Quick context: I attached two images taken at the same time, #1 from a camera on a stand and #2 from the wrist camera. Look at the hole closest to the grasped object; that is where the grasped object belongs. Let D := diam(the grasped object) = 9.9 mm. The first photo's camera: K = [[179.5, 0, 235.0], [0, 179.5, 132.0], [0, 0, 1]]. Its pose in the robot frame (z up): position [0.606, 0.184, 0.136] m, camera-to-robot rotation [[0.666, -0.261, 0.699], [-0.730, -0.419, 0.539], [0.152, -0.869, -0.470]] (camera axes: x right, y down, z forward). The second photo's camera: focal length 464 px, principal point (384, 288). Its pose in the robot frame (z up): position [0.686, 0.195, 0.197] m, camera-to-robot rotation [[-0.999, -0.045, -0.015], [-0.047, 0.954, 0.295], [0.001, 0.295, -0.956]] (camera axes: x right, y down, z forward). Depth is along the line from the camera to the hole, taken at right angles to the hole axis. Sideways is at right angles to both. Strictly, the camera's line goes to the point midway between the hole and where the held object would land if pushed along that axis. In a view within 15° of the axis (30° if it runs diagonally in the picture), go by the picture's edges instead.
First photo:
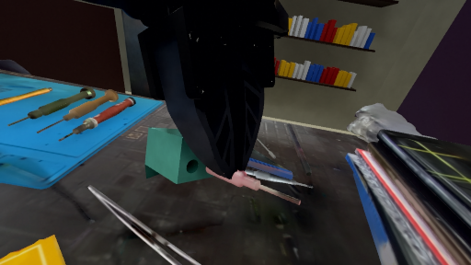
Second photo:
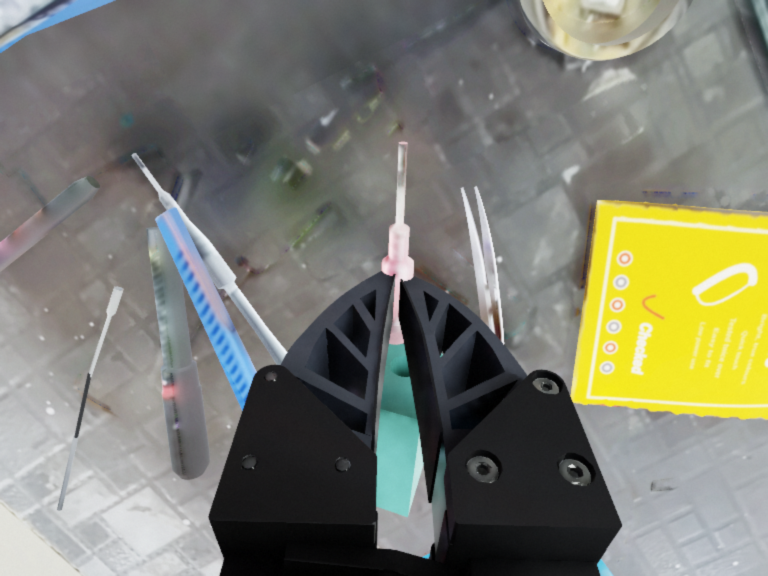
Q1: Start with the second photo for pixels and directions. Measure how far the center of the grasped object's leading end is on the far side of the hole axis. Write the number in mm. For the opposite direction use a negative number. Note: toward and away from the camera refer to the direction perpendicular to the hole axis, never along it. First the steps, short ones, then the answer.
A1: The second photo: leading end at (394, 335), hole at (404, 366)
The first photo: leading end at (211, 166), hole at (192, 166)
Let g be the gap along the axis, d the offset away from the second photo's camera, and s the offset to the right in the second photo
s ≈ -4.4 mm
In the second photo it looks 10.2 mm out along the axis: 0.73 g + 0.69 d + 0.01 s = 10.2
In the first photo it looks -5.3 mm across the axis (down is positive): 0.78 d + 0.63 s = -5.3
Solving: g = 17.1 mm, d = -3.2 mm
So: -3.2
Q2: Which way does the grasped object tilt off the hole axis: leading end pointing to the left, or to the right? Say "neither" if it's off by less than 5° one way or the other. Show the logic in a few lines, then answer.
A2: Leading end at (394, 335)
50 mm back along its center line: (400, 197)
If it were straight, that would be at (405, 198)
The difference has a component of 4.5 px to the left
At about 3.54 px/mm, that's 4.5 / 3.54 = 1.3 mm
Its rear end leans asin(1.3 / 50) = 1° that way, so its leading end points to the right
So: neither
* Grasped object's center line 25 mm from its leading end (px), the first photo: (237, 177)
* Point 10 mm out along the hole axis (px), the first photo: (200, 170)
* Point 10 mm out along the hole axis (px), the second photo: (406, 345)
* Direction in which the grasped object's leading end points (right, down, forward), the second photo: [-0.02, 0.83, 0.55]
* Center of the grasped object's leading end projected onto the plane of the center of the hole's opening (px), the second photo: (392, 371)
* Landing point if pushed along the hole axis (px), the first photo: (196, 160)
